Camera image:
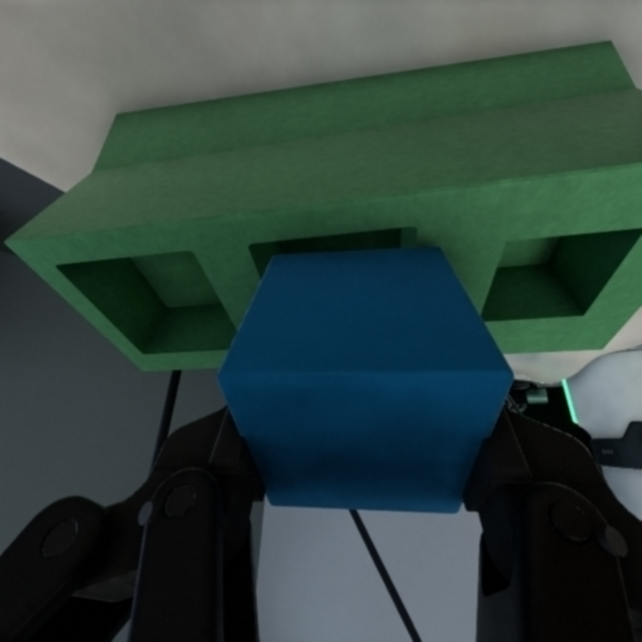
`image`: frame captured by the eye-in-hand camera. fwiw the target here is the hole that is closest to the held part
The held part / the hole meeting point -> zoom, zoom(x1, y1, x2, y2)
zoom(190, 160, 570, 540)
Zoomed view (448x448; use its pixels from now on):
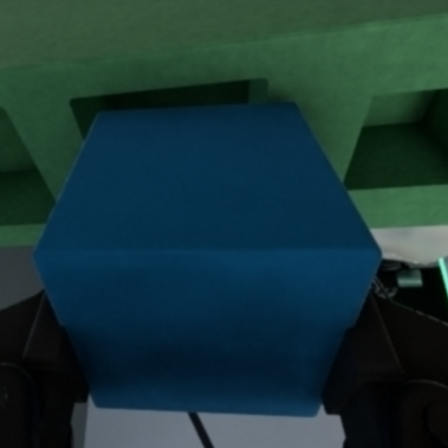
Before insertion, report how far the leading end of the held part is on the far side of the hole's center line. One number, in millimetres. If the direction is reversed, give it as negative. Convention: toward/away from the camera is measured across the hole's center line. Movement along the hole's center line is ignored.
2.2
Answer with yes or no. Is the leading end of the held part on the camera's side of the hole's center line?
No
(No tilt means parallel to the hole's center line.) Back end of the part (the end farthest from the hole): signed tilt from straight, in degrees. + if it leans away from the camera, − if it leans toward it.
-12°
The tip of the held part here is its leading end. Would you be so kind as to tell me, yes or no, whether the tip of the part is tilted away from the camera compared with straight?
Yes
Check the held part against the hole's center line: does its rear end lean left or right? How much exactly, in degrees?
Left, 1°
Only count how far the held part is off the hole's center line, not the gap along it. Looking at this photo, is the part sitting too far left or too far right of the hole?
It's sitting too far right.
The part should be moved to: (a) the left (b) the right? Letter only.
a
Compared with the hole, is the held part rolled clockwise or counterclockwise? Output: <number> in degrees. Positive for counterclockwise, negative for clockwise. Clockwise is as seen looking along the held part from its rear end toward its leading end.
-3
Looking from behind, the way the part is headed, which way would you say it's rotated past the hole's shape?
Clockwise.
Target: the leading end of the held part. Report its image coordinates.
(195, 187)
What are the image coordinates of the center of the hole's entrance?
(175, 163)
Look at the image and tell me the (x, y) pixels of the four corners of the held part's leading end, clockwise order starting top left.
(96, 109), (297, 98), (274, 248), (124, 249)
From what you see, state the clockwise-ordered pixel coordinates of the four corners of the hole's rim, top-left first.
(67, 98), (268, 77), (256, 211), (114, 219)
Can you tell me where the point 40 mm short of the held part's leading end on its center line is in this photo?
(199, 308)
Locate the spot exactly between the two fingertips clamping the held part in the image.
(197, 217)
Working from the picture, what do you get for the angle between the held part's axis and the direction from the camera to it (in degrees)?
37°
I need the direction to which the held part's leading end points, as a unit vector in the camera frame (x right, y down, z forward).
[0.07, -0.60, 0.80]
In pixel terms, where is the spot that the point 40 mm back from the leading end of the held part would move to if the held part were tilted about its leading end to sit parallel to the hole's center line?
(201, 327)
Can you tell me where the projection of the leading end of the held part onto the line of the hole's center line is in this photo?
(175, 182)
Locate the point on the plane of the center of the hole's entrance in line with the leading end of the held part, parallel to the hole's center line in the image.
(195, 168)
